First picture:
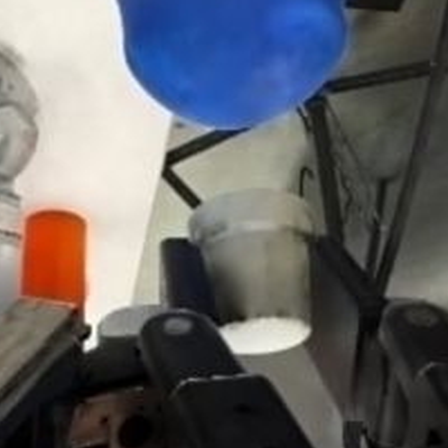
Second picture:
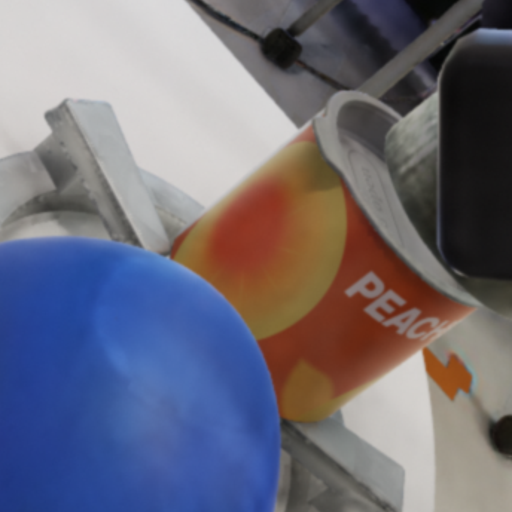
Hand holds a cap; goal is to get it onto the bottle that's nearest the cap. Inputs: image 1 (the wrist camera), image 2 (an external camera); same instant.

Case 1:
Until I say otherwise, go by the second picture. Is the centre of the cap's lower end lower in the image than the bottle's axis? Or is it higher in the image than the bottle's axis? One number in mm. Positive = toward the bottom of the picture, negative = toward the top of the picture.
3.4
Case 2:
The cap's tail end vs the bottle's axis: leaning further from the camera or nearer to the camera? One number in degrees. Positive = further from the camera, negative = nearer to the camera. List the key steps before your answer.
If it were straight, the cap would be seen about 70° from end-on
It's seen about 69° from end-on
Its tail end leans 70 - 69 = 1° nearer to the camera, so its leading end points further from the camera
So: -1
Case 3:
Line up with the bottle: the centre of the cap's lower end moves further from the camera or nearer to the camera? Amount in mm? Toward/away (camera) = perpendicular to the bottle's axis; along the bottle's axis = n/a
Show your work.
The second picture: leading end at (464, 221), bottle at (223, 361)
The first picture: leading end at (249, 219), bottle at (252, 108)
Let g be the gap along the axis, d the offset away from the second picture's camera, and s the offset downward in the second picture
s ≈ 3.4 mm
In the second picture it looks 28.3 mm out along the axis: 0.82 g + 0.57 d - 0.01 s = 28.3
In the first picture it looks -2.8 mm across the axis (right is positive): -0.88 d + 0.47 s = -2.8
Solving: g = 31.1 mm, d = 5.0 mm
So: Nearer, 5.0 mm
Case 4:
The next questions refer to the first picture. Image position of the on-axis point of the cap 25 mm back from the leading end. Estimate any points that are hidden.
(260, 338)
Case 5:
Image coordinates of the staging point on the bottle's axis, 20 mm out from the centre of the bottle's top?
(260, 185)
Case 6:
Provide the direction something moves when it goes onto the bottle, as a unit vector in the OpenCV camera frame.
[0.03, -0.86, 0.51]
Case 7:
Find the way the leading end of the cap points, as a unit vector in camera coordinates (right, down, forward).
[0.01, -0.86, 0.51]
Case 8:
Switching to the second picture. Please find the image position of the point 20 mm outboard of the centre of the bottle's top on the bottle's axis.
(354, 263)
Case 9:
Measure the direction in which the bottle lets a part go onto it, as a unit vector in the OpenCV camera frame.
[-0.75, 0.59, 0.28]
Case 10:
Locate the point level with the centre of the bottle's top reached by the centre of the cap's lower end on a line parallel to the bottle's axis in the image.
(261, 370)
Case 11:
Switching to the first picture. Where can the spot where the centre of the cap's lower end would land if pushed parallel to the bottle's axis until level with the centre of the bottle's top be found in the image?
(237, 95)
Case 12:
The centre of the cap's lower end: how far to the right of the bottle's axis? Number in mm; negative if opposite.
-2.9
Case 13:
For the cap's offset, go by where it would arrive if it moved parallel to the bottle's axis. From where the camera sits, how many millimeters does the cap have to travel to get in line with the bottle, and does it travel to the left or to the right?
2.9 mm, to the right
